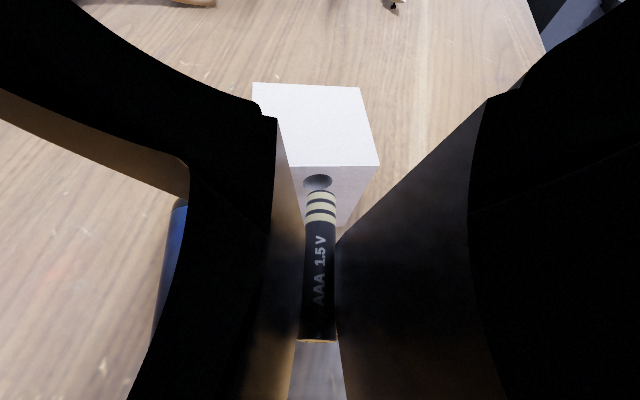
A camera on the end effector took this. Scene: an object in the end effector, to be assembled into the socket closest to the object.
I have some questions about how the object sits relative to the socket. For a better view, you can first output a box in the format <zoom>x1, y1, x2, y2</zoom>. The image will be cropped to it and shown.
<zoom>230, 110, 430, 310</zoom>
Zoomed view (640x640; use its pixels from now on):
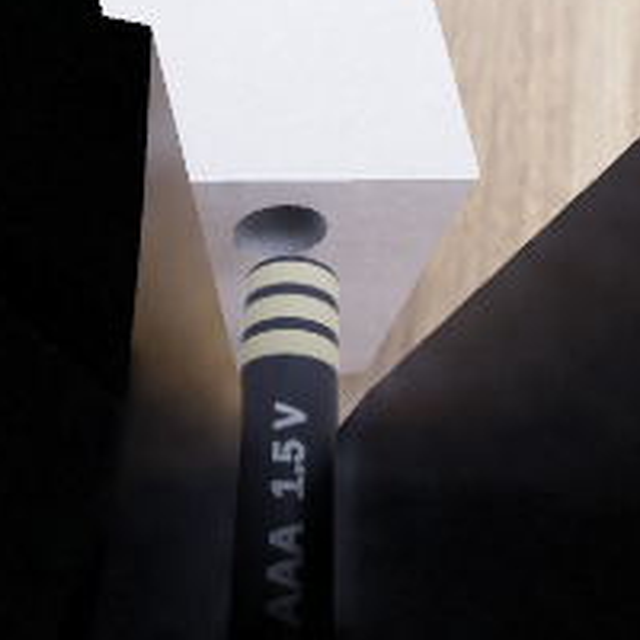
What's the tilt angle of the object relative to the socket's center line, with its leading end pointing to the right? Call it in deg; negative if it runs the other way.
8
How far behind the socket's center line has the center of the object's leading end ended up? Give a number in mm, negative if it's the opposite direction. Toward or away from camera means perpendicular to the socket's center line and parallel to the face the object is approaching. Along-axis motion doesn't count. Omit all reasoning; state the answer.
-3.2
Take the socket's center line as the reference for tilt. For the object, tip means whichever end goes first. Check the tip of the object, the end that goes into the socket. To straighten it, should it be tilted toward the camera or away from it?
Toward the camera
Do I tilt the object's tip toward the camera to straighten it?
Yes.
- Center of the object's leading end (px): x=292, y=273
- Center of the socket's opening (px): x=280, y=232
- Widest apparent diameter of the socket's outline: 97 px
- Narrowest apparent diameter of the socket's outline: 51 px
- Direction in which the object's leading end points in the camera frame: [0.03, -0.83, 0.56]
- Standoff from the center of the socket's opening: 7.4 mm
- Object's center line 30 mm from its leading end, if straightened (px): x=328, y=558
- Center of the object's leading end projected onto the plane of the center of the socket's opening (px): x=285, y=217
